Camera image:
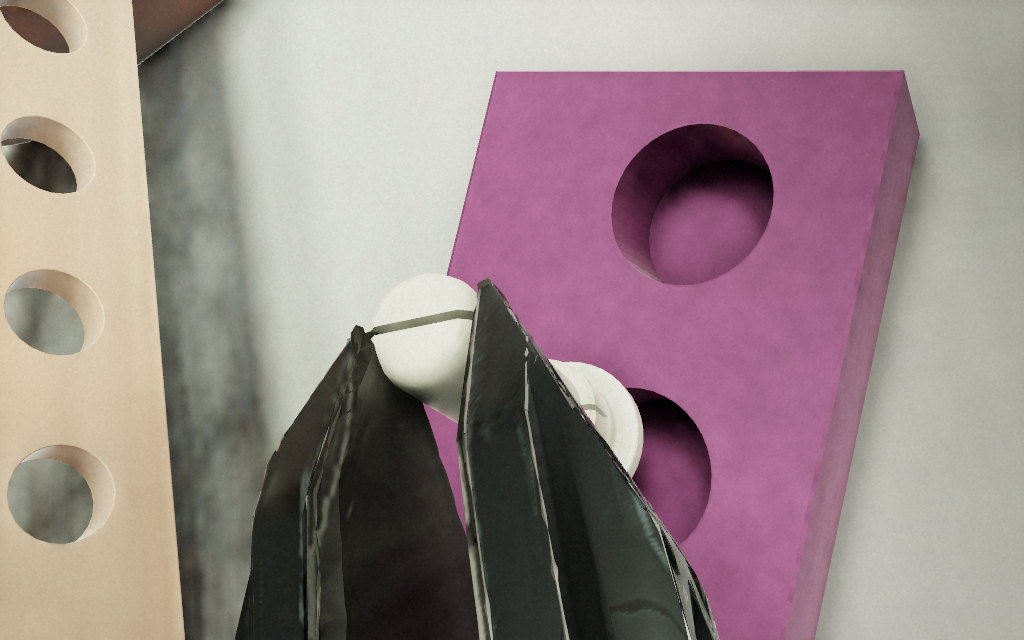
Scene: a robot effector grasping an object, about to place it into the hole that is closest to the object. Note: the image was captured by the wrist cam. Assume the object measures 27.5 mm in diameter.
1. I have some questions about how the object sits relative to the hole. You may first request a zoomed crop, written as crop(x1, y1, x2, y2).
crop(140, 20, 760, 640)
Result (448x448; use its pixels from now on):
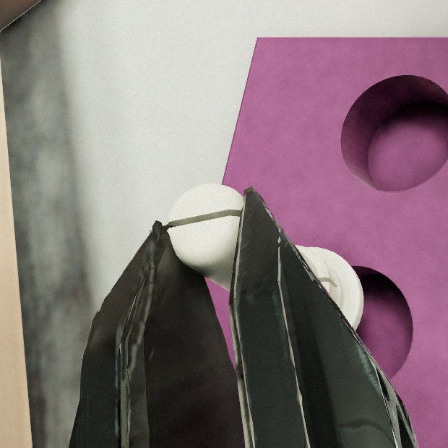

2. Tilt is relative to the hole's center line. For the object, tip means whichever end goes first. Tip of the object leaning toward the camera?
No

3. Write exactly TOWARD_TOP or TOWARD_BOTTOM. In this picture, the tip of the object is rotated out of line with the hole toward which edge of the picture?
TOWARD_BOTTOM

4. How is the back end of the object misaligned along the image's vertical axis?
Tilted up

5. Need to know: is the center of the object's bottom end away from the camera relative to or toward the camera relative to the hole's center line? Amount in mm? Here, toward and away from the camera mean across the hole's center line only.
Away, 9.0 mm

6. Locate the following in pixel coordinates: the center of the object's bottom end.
(312, 304)

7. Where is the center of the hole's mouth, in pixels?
(352, 327)

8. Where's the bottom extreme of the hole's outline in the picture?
(349, 390)

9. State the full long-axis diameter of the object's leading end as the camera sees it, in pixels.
109 px

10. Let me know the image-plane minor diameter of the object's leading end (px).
100 px

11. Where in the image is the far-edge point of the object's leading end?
(263, 300)

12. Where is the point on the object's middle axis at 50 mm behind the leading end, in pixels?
(221, 235)

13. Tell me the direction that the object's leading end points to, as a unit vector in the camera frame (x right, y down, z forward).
[0.39, 0.38, 0.84]

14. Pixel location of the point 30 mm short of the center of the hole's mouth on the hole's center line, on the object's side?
(296, 324)

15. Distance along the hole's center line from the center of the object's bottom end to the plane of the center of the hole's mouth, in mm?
5.4 mm

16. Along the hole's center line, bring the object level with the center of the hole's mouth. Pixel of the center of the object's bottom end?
(321, 306)

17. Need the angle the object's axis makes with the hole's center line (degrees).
14°
